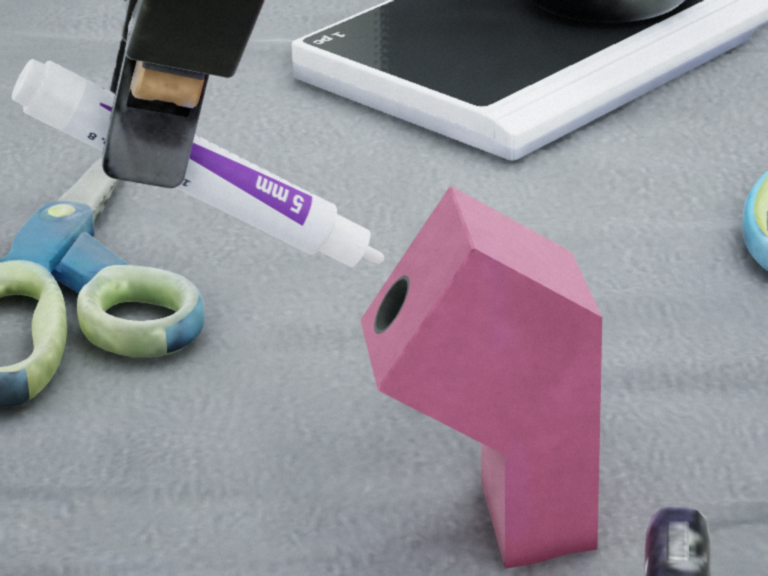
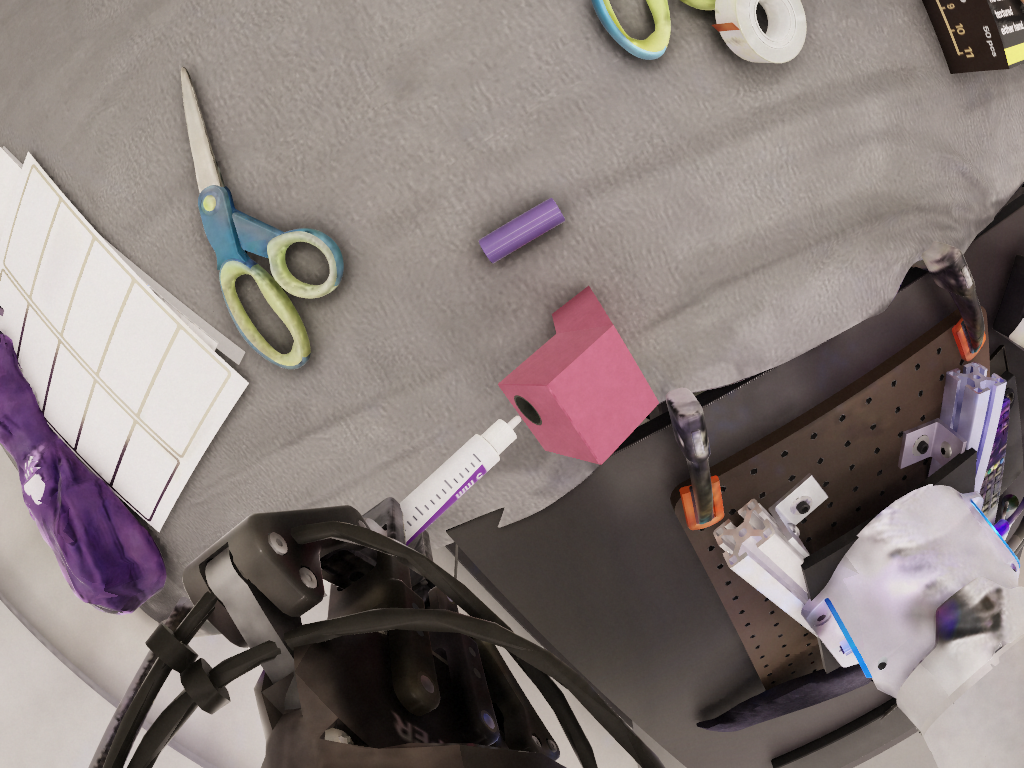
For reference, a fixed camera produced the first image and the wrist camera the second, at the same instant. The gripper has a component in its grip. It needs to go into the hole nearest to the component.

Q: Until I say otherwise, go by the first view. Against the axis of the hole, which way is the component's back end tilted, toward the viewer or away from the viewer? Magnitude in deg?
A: 1° toward
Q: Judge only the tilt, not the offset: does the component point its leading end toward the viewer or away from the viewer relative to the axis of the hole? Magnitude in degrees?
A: 1° away
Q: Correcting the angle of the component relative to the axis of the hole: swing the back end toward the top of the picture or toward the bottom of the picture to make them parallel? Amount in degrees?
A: 1° up
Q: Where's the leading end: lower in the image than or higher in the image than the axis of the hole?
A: Higher
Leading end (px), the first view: (383, 260)
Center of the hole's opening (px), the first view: (391, 304)
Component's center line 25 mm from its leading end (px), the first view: (306, 221)
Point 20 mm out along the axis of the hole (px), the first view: (330, 272)
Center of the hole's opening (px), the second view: (527, 410)
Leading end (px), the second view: (520, 416)
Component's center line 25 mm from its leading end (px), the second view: (478, 455)
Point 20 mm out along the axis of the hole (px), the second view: (496, 438)
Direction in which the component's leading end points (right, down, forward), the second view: [0.70, -0.64, 0.31]
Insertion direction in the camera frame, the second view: [0.71, -0.62, 0.33]
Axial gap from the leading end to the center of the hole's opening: 8 mm
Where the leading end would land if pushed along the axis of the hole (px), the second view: (532, 405)
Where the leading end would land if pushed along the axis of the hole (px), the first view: (407, 273)
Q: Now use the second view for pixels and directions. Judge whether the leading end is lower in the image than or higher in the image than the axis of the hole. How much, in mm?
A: 0 mm
